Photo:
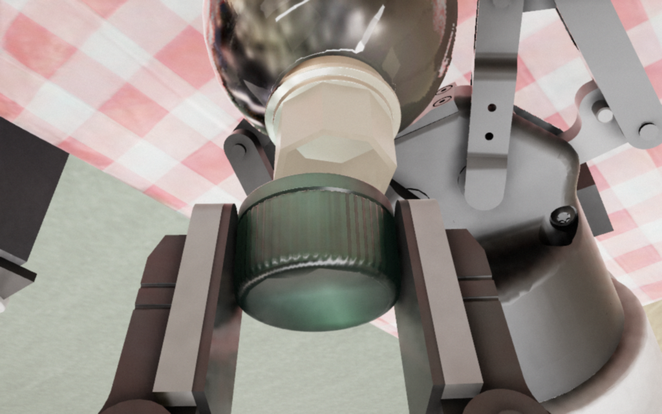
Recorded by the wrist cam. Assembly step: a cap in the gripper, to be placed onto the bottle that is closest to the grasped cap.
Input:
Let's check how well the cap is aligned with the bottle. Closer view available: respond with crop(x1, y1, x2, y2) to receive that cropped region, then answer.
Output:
crop(200, 90, 500, 390)
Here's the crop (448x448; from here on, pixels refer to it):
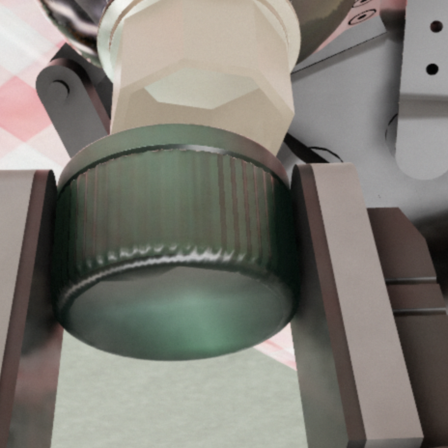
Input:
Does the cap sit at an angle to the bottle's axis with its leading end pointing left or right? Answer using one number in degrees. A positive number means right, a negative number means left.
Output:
-1
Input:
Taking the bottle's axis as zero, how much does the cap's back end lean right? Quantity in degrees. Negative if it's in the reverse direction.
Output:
+1
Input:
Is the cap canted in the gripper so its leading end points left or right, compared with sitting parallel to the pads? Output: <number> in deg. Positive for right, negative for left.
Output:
0
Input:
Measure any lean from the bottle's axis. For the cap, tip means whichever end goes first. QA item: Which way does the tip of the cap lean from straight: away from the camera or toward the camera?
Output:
The tip leans 5° toward the camera.
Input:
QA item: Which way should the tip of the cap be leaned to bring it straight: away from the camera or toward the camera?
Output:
The tip should be leaned 5° away from the camera.
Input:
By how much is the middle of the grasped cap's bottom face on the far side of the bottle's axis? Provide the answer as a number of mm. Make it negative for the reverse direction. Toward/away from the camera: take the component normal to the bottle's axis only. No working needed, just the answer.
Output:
+4.0
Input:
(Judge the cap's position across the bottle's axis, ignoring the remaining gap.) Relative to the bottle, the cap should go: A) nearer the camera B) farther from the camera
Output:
A
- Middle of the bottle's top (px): [200, 126]
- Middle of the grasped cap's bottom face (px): [173, 193]
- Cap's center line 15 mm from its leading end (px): [175, 298]
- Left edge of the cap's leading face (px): [58, 196]
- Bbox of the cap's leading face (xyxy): [57, 122, 289, 250]
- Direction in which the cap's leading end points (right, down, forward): [-0.03, -0.82, 0.57]
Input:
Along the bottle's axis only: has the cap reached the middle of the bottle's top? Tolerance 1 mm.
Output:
No
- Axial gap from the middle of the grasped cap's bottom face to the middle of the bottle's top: 8.0 mm
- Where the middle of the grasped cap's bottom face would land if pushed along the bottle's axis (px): [174, 147]
